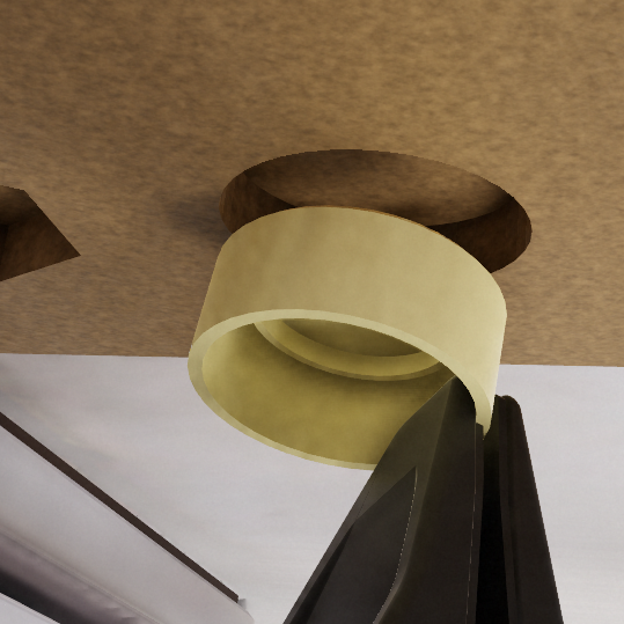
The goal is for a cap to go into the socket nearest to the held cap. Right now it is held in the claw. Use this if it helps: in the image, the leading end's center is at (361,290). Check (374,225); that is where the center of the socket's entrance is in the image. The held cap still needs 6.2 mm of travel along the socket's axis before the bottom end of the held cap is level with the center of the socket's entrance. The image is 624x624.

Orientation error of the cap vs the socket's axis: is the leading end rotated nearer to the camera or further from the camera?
further

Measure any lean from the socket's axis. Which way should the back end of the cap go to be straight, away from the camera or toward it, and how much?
Away from the camera, 11 degrees.

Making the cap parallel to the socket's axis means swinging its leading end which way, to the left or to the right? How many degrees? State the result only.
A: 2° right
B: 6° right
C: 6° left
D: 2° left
C

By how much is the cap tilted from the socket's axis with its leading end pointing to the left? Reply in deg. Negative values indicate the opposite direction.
-6

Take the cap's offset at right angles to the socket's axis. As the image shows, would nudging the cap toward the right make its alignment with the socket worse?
No

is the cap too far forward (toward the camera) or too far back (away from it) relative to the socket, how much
too far back, 3.4 mm

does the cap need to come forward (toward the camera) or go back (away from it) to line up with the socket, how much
forward, 3.4 mm

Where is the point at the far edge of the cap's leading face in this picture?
(351,364)

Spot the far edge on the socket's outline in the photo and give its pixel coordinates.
(368,285)

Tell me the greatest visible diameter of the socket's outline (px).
313

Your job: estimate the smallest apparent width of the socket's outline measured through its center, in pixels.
134

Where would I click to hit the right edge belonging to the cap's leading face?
(506,317)

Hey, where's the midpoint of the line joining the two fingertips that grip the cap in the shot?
(458,416)

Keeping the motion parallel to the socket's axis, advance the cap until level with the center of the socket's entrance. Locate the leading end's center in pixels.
(366,237)

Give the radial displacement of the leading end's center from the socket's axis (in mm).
3.5
